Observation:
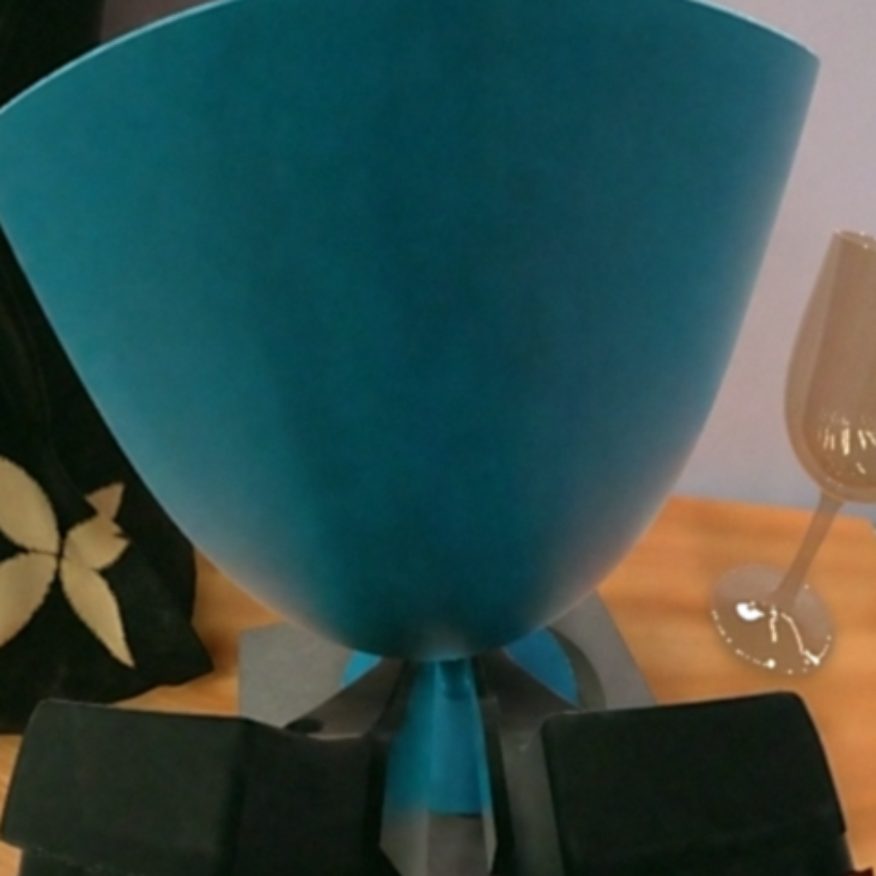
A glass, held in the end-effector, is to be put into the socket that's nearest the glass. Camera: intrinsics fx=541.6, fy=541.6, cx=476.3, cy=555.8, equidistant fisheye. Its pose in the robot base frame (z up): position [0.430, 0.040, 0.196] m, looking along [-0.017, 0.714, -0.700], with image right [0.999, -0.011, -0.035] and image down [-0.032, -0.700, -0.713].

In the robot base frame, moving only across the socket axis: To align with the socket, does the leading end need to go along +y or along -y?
+y
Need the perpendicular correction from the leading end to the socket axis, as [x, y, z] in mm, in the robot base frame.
[9.1, 1.4, 0.0]
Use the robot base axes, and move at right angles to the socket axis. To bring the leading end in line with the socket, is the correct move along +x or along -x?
+x
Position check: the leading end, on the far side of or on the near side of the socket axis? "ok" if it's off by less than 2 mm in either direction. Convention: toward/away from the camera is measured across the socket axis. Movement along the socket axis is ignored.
ok
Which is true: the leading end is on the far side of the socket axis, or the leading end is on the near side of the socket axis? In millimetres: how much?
Near side, 0.8 mm
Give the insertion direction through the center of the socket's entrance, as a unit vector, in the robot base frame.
[0.00, 0.00, -1.00]
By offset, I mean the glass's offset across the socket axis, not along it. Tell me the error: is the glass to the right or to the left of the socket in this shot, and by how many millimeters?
To the left, 9.1 millimeters
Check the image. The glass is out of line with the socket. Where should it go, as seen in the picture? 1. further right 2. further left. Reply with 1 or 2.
1
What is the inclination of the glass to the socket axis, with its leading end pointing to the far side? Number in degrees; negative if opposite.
9
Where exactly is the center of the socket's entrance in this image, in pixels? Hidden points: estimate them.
[486, 704]
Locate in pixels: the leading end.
[457, 697]
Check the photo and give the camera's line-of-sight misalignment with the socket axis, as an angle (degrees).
30°
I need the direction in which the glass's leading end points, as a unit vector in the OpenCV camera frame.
[0.02, 0.60, 0.80]
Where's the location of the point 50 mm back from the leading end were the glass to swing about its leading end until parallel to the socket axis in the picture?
[444, 594]
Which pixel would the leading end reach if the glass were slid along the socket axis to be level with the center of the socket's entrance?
[458, 708]
